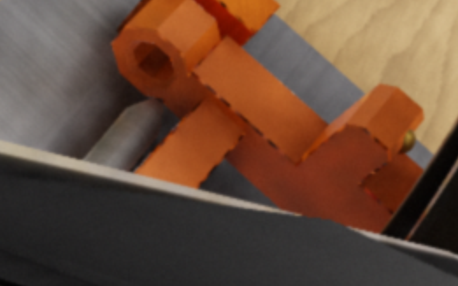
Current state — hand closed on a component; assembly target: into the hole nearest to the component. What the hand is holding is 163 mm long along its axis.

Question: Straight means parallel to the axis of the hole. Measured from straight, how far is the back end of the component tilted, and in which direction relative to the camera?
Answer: 12°, toward the camera
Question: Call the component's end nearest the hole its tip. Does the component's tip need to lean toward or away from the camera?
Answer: It needs to lean toward the camera.
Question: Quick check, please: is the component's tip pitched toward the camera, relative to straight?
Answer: No
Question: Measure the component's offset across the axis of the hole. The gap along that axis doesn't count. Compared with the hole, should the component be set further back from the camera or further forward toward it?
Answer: Further forward
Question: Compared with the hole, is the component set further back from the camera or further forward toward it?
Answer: Further back
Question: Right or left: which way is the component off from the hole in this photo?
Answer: It's off to the right.
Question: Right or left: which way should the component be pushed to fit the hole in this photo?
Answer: It should be pushed to the left.
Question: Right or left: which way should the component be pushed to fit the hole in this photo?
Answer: It should be pushed to the left.
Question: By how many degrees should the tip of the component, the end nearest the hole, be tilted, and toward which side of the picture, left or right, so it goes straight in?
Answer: 2° to the right
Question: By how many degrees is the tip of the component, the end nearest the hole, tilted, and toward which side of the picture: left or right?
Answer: 2° to the left
